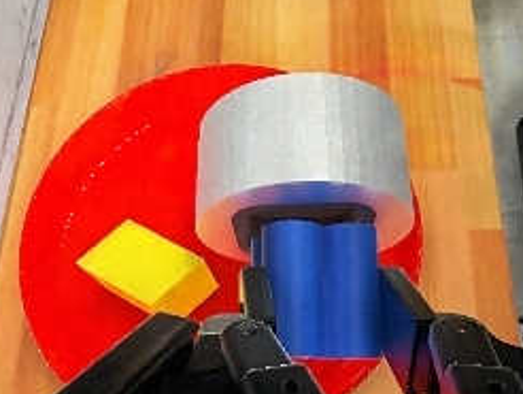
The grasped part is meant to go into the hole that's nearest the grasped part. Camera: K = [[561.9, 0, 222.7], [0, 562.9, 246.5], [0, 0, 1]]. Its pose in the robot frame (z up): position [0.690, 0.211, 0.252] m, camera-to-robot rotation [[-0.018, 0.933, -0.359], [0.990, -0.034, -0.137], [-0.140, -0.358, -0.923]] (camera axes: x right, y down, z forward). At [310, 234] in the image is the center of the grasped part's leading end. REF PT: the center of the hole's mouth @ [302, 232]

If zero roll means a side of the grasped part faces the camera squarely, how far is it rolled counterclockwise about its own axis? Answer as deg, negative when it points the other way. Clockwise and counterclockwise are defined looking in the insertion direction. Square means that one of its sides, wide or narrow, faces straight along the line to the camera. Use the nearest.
-17
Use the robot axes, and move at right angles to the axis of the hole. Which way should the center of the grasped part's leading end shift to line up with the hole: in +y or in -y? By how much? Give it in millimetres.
3 mm -y
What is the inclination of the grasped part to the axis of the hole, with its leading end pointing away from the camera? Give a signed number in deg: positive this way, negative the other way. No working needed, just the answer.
-9
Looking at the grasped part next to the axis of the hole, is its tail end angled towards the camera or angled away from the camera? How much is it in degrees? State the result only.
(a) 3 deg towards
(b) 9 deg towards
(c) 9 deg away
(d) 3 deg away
c
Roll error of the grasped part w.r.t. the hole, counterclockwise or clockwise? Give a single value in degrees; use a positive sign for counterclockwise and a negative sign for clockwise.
-15
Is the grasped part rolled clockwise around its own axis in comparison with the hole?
Yes
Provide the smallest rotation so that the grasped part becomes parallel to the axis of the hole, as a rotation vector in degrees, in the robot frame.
[0, -9, 1]
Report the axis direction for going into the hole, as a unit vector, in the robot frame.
[-1.00, 0.00, 0.00]
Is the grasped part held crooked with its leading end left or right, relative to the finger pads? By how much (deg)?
1 deg right
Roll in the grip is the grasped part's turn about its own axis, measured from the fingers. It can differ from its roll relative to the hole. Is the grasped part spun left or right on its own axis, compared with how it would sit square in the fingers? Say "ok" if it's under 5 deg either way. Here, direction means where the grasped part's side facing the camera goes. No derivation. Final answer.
Right
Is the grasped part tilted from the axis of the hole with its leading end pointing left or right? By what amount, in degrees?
1 deg right
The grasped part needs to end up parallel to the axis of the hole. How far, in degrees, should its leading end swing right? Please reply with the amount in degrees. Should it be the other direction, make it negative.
-1
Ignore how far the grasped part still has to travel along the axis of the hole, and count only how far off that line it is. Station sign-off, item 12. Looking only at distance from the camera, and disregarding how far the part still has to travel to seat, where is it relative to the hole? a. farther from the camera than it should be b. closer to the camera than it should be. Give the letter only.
b
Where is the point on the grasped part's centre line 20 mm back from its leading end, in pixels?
[312, 296]
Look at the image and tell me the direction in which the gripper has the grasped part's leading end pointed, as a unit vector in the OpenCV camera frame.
[0.01, -0.98, 0.20]
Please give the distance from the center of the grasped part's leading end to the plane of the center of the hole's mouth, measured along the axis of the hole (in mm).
5
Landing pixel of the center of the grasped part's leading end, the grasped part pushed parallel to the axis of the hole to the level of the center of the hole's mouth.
[310, 221]
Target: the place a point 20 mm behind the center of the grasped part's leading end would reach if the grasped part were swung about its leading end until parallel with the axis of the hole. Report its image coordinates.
[313, 294]
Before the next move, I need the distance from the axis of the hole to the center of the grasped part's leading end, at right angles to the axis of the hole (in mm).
10
